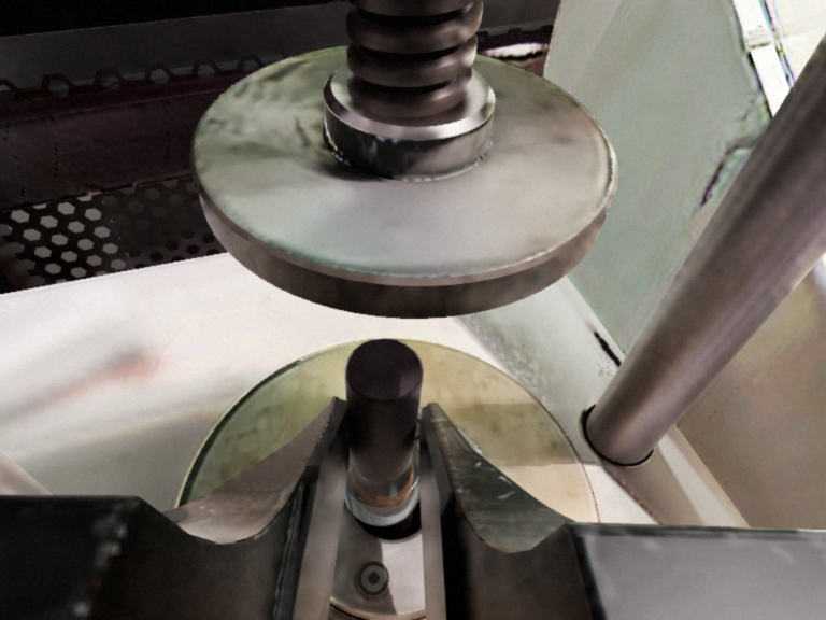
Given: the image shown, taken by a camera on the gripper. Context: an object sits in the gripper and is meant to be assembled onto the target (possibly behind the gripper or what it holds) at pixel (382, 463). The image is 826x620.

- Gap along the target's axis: 2.3 mm
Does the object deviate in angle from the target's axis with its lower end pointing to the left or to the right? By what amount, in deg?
0°
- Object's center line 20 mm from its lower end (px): (382, 420)
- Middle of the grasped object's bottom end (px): (381, 453)
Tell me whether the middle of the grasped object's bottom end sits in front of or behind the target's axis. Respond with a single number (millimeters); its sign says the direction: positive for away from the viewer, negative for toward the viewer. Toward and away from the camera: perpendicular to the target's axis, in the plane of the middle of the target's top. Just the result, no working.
2.2
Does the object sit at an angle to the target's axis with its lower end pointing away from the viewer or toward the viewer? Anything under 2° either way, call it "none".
none
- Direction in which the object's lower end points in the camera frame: [-0.06, 0.63, 0.77]
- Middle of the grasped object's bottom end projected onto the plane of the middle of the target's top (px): (381, 456)
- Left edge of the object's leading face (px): (350, 453)
